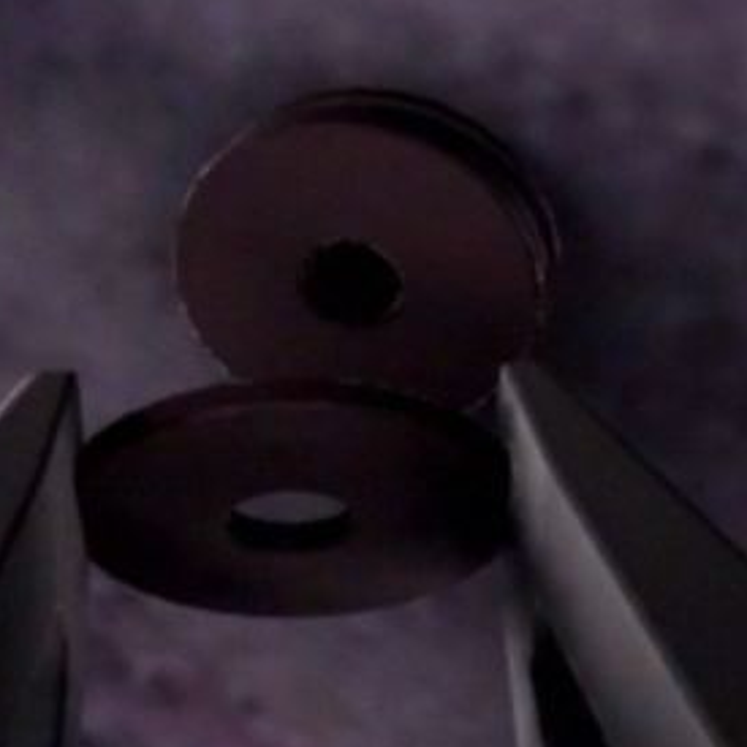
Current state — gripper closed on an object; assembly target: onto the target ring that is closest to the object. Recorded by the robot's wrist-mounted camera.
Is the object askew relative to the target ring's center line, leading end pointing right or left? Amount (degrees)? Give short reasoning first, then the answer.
Leading end at (290, 492)
10 mm back along its center line: (295, 644)
If it were straight, that would be at (258, 607)
The difference has a component of 45.1 px right
At about 16.78 px/mm, that's 45.1 / 16.78 = 2.7 mm
Its back end leans asin(2.7 / 10) = 16° that way, so its leading end points left
Answer: 16 degrees left
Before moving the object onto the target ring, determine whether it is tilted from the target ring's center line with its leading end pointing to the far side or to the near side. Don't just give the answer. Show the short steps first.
If it were straight, the object would be seen about 44° from end-on
It's seen about 63° from end-on
Its back end leans 63 - 44 = 19° to the far side, so its leading end points to the near side
Answer: Near side
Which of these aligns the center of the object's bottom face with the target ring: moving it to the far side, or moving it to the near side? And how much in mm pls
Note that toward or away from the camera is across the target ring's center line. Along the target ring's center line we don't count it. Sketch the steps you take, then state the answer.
Leading end at (290, 492), target ring at (350, 286)
Gap along the axis ≈ 26.2 mm
Pushed straight on, it lands at (353, 261)
Its miss has a component of 24.8 px to the near side
Scale that way ≈ 10.36 px/mm
Offset = 24.8 / 10.36 = 2.4 mm
Answer: 2.4 mm to the far side
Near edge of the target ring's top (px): (392, 132)
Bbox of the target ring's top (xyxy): [171, 125, 539, 434]
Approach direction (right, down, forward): [0.24, -0.43, 0.87]
